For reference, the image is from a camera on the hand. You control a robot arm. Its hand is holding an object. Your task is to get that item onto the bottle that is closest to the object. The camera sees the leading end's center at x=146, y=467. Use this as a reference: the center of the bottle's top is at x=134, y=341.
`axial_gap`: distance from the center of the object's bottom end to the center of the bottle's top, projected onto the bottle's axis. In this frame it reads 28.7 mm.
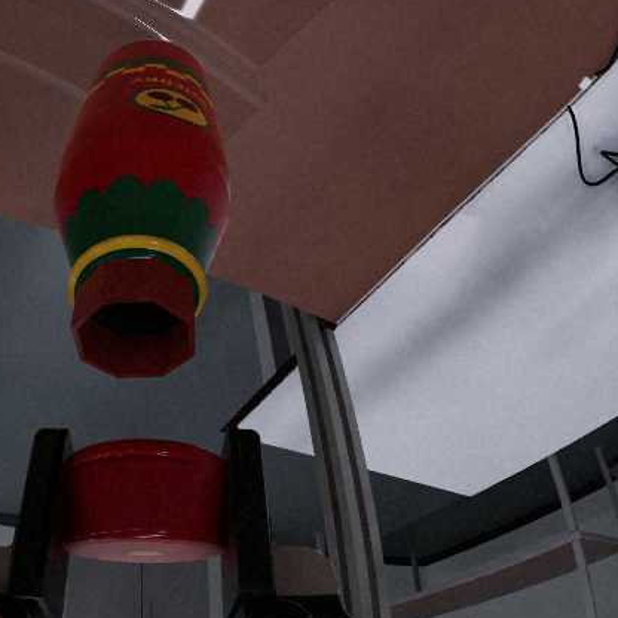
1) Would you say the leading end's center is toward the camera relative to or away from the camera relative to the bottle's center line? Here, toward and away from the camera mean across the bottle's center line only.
Away
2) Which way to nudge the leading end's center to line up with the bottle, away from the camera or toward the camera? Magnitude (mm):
Toward, 8.3 mm
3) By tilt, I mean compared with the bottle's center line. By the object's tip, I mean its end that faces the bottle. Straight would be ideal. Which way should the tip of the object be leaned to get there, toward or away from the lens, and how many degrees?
Away from the lens, 8°
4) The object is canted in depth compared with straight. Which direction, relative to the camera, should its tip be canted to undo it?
Away from the camera
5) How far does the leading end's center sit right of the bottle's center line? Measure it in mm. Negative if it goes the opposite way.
+3.5
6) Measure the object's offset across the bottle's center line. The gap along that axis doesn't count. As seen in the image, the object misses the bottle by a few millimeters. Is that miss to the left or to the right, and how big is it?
To the right, 3.5 mm
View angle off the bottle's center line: 49°
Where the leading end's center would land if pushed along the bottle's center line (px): x=148, y=363
